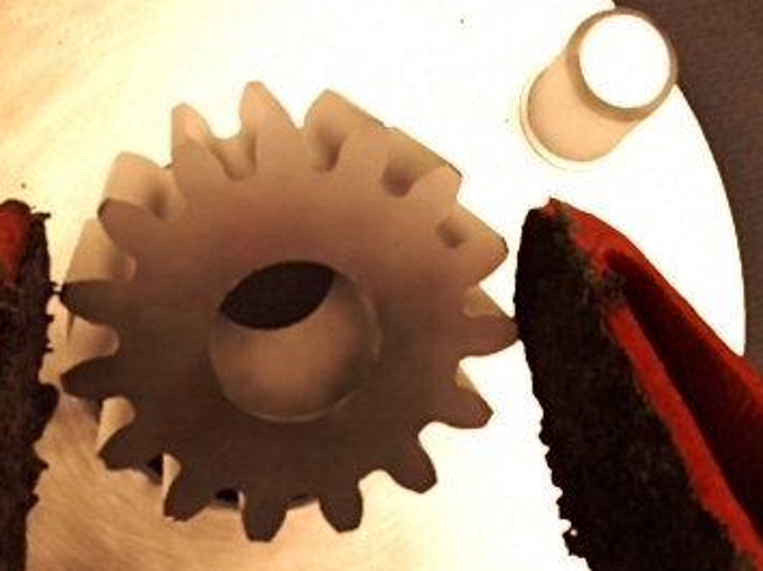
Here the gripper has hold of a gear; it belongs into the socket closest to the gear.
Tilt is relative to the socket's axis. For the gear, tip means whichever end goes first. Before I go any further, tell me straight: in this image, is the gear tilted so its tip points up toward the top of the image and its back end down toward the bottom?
Yes
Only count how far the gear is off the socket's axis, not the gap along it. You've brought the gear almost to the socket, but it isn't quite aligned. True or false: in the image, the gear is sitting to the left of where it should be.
False
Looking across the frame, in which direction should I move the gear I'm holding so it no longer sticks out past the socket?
To the left.
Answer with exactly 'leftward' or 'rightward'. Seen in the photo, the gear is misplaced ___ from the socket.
rightward
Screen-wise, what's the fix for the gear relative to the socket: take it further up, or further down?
Take it further down on the screen.
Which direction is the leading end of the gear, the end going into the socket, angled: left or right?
left
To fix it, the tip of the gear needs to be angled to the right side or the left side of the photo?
It needs to be angled to the right side.
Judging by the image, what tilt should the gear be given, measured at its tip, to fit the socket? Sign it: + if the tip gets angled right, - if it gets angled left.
8°
